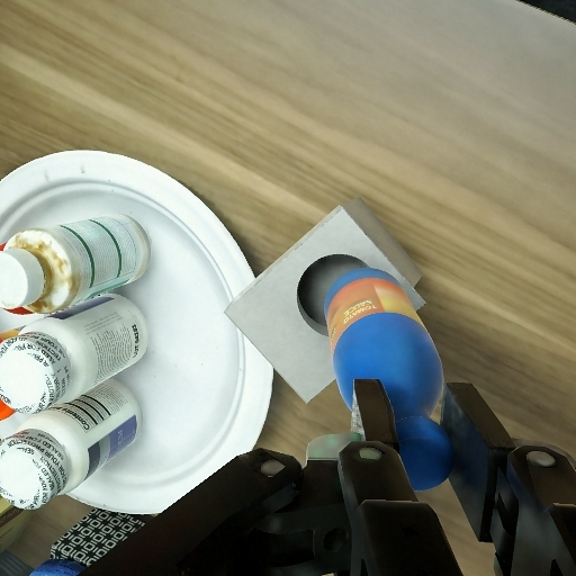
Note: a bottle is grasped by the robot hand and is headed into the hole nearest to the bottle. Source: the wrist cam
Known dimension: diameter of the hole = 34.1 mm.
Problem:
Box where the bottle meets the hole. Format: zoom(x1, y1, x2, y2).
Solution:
zoom(250, 230, 510, 490)
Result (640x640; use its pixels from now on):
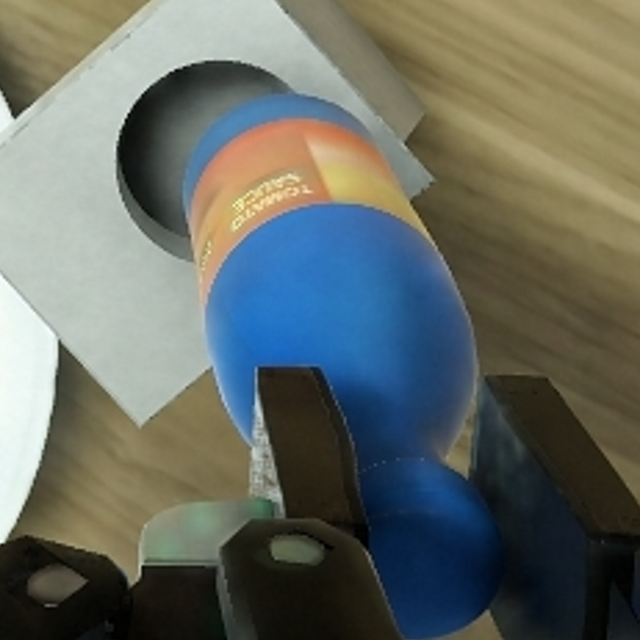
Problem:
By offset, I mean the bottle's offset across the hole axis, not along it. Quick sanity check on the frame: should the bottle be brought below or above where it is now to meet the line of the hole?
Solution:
Above
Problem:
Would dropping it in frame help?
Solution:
No
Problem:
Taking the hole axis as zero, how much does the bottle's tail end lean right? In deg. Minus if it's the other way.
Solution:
2
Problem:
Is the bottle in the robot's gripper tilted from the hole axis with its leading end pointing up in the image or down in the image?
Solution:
Up
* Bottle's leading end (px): (285, 189)
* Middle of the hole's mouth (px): (220, 164)
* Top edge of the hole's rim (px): (221, 59)
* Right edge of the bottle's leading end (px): (389, 189)
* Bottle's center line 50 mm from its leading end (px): (331, 319)
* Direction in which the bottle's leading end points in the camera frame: [-0.01, -0.31, 0.95]
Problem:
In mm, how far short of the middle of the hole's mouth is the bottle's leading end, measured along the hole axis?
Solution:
Can't tell exactly from nearly end-on: about 0 to 12 mm. A look from the side would help.
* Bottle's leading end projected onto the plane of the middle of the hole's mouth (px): (283, 184)
